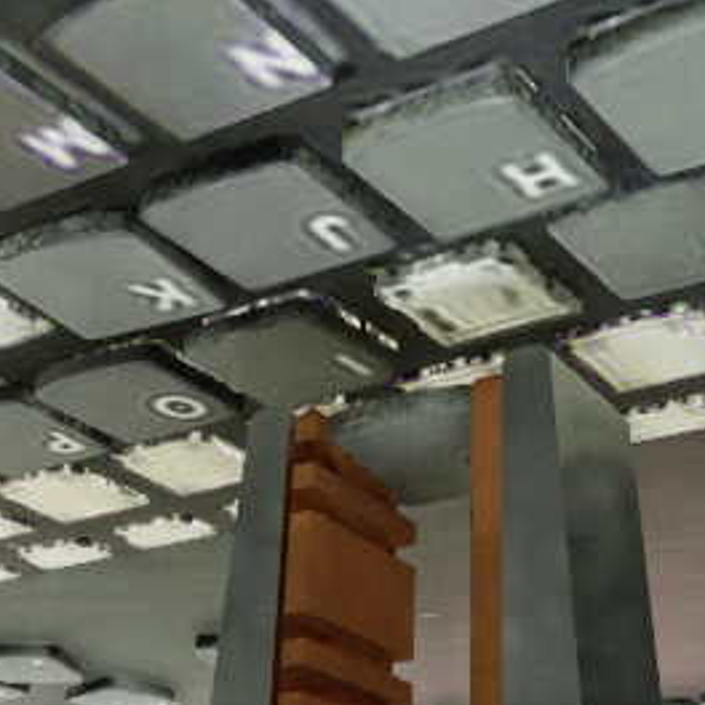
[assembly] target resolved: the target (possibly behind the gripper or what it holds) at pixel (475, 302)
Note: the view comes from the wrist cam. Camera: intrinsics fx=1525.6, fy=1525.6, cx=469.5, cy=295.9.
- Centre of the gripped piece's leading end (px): [443, 435]
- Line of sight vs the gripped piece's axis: 63 degrees
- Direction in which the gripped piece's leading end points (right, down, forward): [0.04, -0.84, 0.54]
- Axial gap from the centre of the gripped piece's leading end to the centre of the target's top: 13 mm
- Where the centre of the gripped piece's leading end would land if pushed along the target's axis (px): [447, 299]
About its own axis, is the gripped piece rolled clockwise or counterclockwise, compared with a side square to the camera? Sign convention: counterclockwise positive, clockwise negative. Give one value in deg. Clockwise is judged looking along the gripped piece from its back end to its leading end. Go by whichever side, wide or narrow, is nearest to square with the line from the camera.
30
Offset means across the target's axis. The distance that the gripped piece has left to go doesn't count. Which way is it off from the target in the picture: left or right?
Left
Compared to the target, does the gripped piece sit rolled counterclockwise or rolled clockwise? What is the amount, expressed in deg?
5 degrees clockwise
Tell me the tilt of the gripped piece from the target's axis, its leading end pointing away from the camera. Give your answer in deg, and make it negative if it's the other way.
4
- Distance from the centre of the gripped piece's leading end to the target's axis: 2 mm
